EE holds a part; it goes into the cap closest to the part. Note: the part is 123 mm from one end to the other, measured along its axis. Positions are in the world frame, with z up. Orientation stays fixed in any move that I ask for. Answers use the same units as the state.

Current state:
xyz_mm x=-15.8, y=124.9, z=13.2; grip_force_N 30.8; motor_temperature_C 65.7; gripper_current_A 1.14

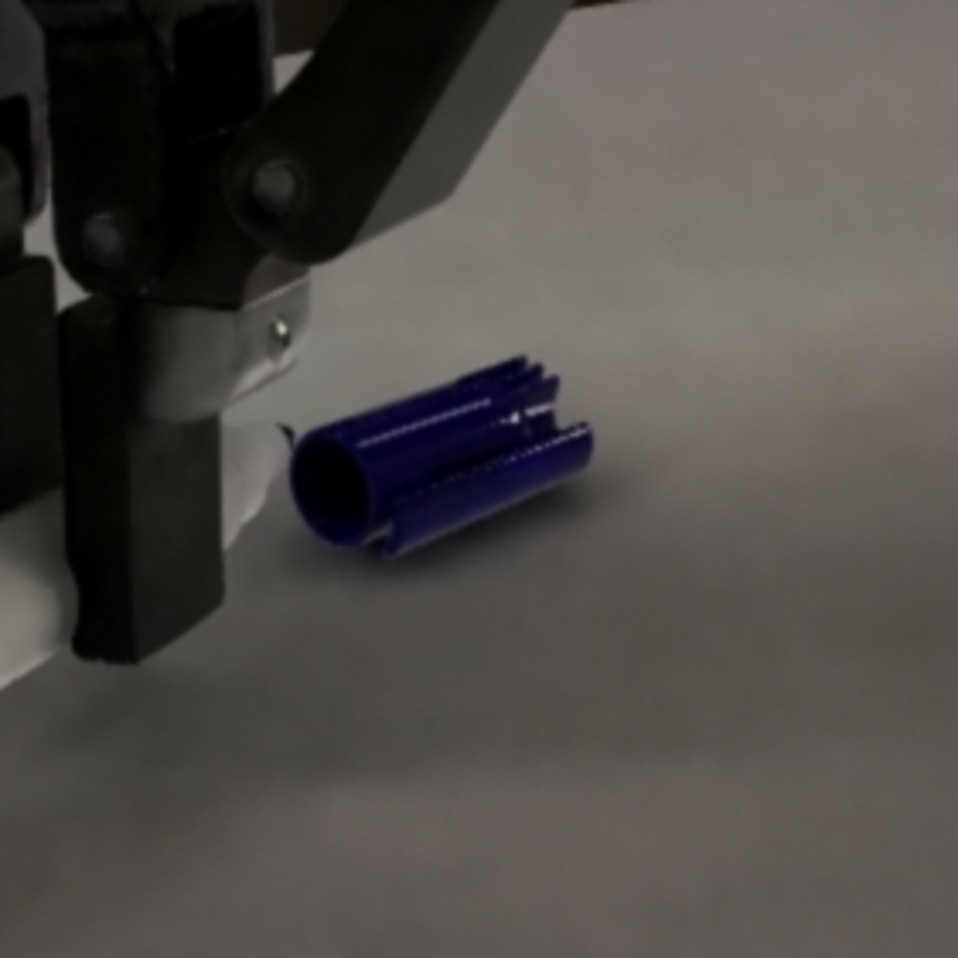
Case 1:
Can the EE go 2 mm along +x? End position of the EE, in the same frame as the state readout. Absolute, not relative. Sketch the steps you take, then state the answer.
Now at x=-15.8, y=124.9, z=13.2
Move by x=2.0, y=0.0, z=0.0
x: -15.8 + 2.0 = -13.8
y: 124.9 + 0.0 = 124.9
z: 13.2 + 0.0 = 13.2
Final answer: x=-13.8, y=124.9, z=13.2
